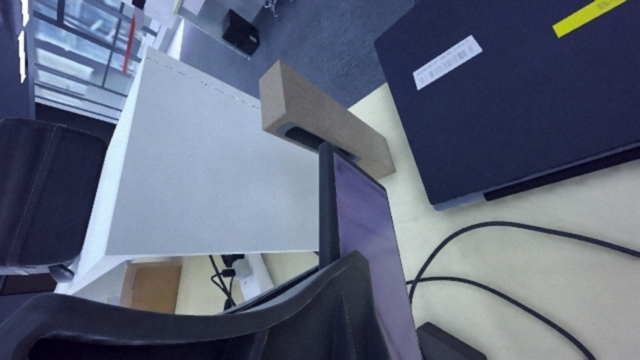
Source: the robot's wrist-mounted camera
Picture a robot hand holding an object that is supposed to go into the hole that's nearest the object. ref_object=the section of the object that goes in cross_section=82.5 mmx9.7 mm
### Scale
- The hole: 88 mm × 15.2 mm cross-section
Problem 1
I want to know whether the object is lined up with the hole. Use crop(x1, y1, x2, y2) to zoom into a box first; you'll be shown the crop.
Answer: crop(240, 60, 460, 280)
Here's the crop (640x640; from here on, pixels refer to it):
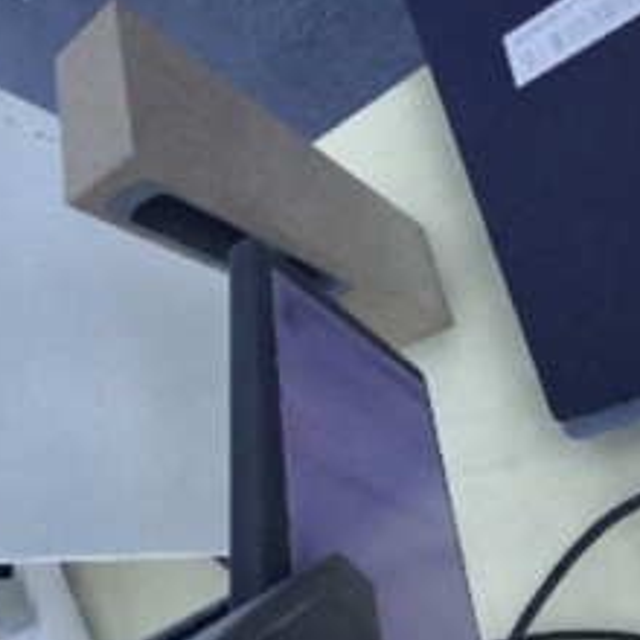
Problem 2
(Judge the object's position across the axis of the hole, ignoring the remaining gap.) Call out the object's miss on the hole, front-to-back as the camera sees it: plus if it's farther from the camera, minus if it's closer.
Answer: -9.0 mm
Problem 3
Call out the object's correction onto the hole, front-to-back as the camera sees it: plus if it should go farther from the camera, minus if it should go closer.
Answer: +9.0 mm
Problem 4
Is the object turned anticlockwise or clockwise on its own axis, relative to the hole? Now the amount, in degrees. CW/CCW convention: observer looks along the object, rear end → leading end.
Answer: 0°
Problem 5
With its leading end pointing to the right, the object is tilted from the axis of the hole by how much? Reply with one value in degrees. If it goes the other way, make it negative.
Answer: 6
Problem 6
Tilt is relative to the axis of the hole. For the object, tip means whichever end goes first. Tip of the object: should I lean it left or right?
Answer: Left.
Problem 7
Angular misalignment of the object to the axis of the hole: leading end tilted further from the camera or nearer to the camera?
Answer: further
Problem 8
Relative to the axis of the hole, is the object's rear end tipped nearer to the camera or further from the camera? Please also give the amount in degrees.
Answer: nearer, 15°
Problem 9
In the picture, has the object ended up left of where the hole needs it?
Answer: No
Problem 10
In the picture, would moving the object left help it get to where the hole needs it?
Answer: Yes
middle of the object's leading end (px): (337, 314)
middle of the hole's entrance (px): (247, 254)
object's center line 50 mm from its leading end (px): (358, 478)
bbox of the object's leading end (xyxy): [228, 228, 423, 379]
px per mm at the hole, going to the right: 3.2
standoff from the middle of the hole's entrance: 30.6 mm
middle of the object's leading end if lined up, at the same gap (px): (264, 343)
